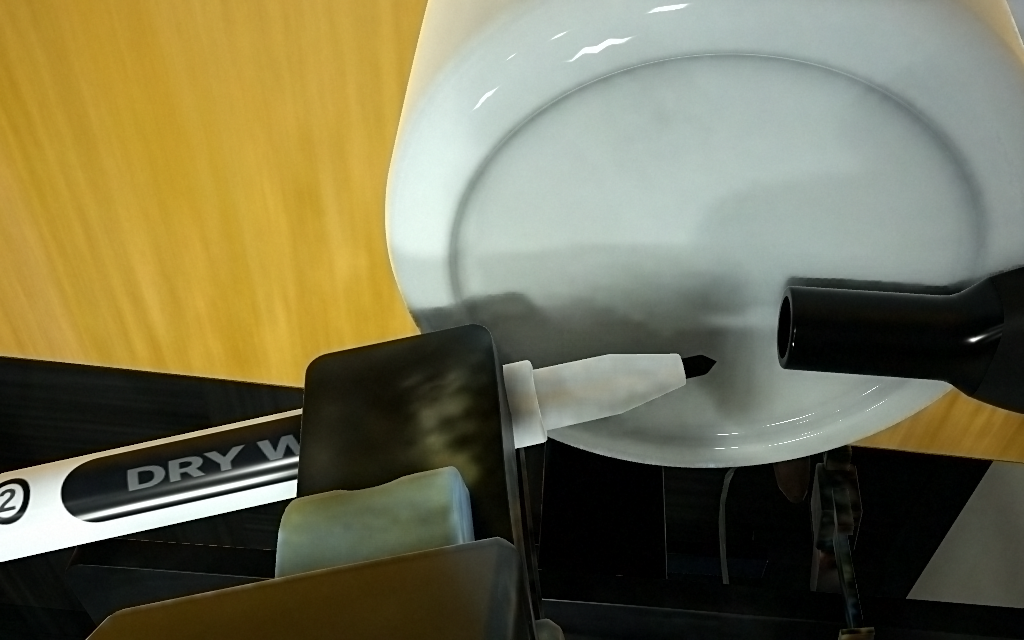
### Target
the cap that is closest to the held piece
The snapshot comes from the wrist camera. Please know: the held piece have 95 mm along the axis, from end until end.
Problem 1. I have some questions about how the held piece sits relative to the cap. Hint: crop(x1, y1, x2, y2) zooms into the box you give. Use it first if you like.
crop(450, 180, 840, 570)
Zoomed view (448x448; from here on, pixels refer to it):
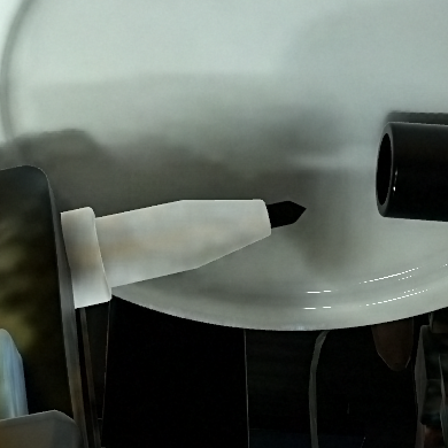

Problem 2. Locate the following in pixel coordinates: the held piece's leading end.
[306, 208]

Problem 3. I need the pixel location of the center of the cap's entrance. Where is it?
[384, 169]

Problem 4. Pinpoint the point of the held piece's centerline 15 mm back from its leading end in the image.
[160, 240]

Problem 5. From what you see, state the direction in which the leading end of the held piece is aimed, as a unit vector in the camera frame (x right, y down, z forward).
[0.97, -0.22, -0.06]

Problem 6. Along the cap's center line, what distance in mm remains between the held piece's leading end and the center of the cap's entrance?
8 mm

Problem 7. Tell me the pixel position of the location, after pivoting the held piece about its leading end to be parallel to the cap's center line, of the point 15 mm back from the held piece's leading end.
[156, 198]

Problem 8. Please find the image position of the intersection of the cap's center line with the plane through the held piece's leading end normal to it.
[305, 164]

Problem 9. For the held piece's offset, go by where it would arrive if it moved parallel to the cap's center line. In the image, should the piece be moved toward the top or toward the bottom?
Top

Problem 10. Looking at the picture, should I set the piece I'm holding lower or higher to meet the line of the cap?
higher

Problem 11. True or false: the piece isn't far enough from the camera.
True

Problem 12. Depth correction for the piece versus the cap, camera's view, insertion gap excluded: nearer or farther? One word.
farther

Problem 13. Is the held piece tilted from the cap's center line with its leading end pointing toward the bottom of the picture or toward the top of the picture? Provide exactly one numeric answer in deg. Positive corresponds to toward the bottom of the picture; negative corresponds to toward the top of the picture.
-16

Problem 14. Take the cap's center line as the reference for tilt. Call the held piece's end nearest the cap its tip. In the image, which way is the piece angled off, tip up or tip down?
Tip up
